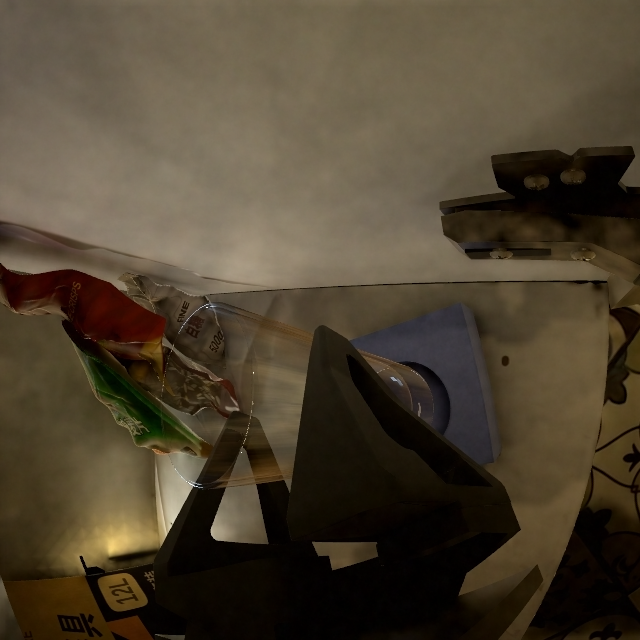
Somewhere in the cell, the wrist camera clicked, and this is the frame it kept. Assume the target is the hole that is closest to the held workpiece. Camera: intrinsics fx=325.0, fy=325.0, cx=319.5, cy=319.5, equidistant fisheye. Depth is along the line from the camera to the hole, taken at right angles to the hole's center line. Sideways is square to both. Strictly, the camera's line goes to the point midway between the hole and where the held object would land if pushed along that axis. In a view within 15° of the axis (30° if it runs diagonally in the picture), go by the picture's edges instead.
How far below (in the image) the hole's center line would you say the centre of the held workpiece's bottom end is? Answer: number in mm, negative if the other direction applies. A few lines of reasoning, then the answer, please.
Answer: Leading end at (392, 409), hole at (404, 409)
Gap along the axis ≈ 5.5 mm
Pushed straight in, it lands at (396, 408)
Its miss has a component of 2.6 px toward the top of the picture
Scale that way ≈ 1.63 px/mm
Offset = 2.6 / 1.63 = 1.6 mm
Final answer: -1.6
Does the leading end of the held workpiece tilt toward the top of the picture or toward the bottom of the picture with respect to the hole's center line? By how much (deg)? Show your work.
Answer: Leading end at (392, 409)
50 mm back along its center line: (342, 407)
If it were straight, that would be at (342, 420)
The difference has a component of 12.5 px toward the top of the picture
At about 2.1 px/mm, that's 12.5 / 2.1 = 6.0 mm
Its tail end leans asin(6.0 / 50) = 7° that way, so its leading end points toward the bottom of the picture
Final answer: Down, 7 degrees
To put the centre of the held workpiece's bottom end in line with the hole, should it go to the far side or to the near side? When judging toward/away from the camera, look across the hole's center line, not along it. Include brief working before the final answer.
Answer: Leading end at (392, 409), hole at (404, 409)
Gap along the axis ≈ 5.5 mm
Pushed straight in, it lands at (396, 408)
Its miss has a component of 8.3 px to the far side
Scale that way ≈ 1.47 px/mm
Offset = 8.3 / 1.47 = 5.6 mm
Final answer: Near side
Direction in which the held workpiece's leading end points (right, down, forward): [0.64, 0.24, 0.73]
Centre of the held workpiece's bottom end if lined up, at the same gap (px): (400, 410)
